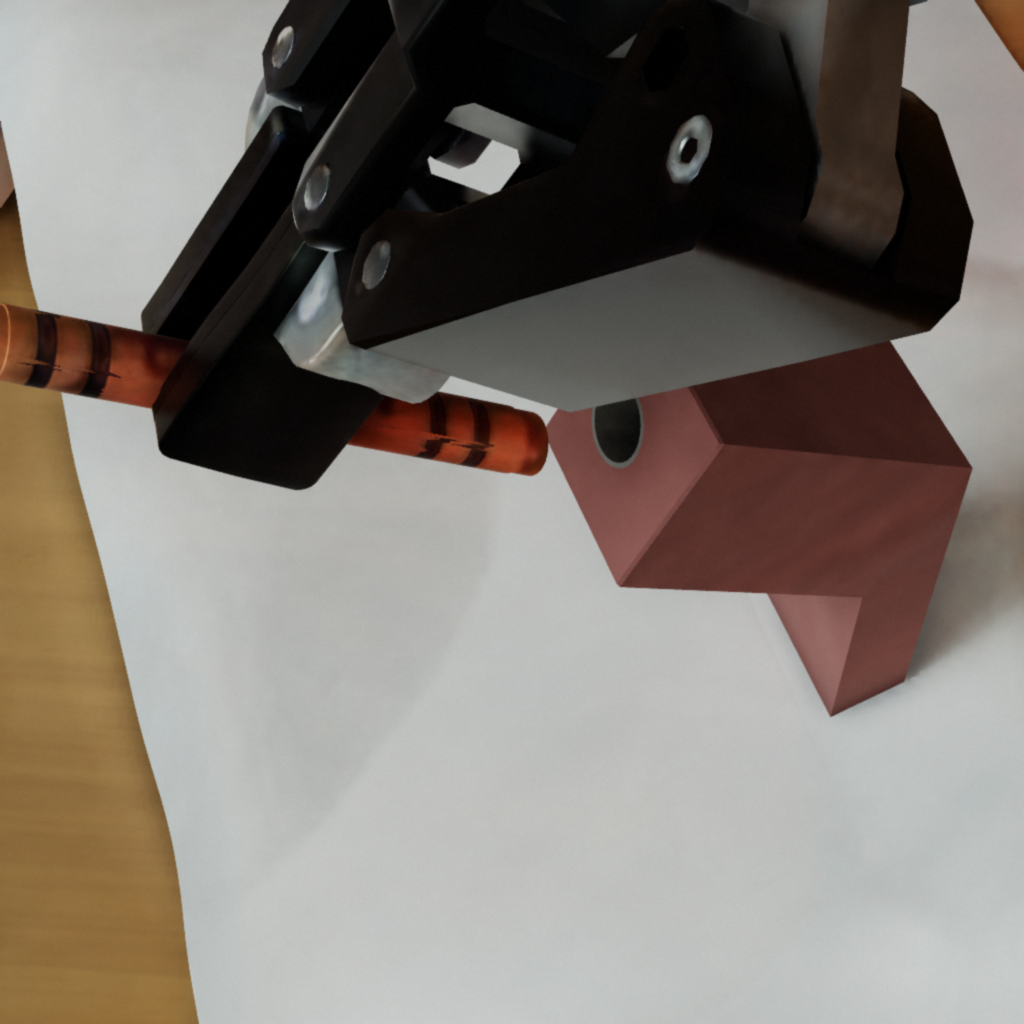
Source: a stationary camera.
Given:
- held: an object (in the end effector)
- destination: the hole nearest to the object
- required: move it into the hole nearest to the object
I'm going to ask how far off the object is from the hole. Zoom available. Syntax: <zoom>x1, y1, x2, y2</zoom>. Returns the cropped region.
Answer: <zoom>280, 190, 780, 690</zoom>
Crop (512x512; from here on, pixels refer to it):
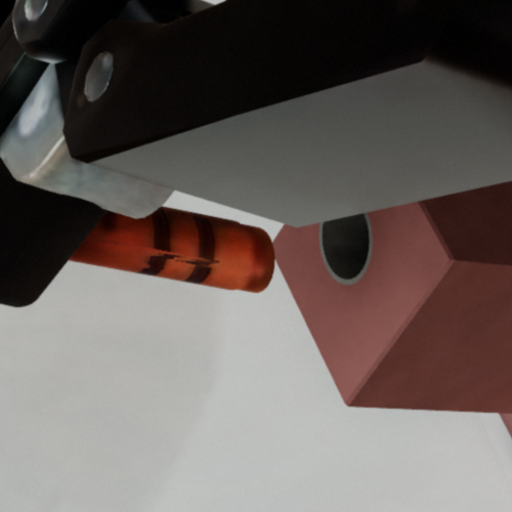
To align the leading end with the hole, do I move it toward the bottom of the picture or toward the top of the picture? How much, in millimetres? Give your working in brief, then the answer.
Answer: Leading end at (260, 260), hole at (345, 237)
Gap along the axis ≈ 18.7 mm
Pushed straight in, it lands at (373, 271)
Its miss has a component of 30.2 px toward the bottom of the picture
Scale that way ≈ 7.23 px/mm
Offset = 30.2 / 7.23 = 4.2 mm
So: Up, 4.2 mm
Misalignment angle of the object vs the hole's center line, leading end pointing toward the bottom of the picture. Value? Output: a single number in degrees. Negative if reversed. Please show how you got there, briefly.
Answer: Leading end at (260, 260)
20 mm back along its center line: (126, 234)
If it were straight, that would be at (130, 249)
The difference has a component of 13.7 px toward the top of the picture
At about 7.9 px/mm, that's 13.7 / 7.9 = 1.7 mm
Its tail end leans asin(1.7 / 20) = 5° that way, so its leading end points toward the bottom of the picture
So: 5
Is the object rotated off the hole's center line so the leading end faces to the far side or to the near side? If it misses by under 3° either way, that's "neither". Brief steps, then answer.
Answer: If it were straight, the object would be seen about 56° from end-on
It's seen about 61° from end-on
Its tail end leans 61 - 56 = 5° to the far side, so its leading end points to the near side
So: Near side
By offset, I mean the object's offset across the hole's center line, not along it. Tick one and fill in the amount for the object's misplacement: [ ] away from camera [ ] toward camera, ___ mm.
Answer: Toward camera, 7.3 mm
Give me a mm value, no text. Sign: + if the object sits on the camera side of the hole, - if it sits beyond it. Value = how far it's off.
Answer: 7.3
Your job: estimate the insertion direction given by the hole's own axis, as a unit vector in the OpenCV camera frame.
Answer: [0.83, 0.06, 0.55]
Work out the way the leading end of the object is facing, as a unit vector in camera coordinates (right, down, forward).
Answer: [0.86, 0.15, 0.48]
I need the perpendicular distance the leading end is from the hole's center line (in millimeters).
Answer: 8.4 mm
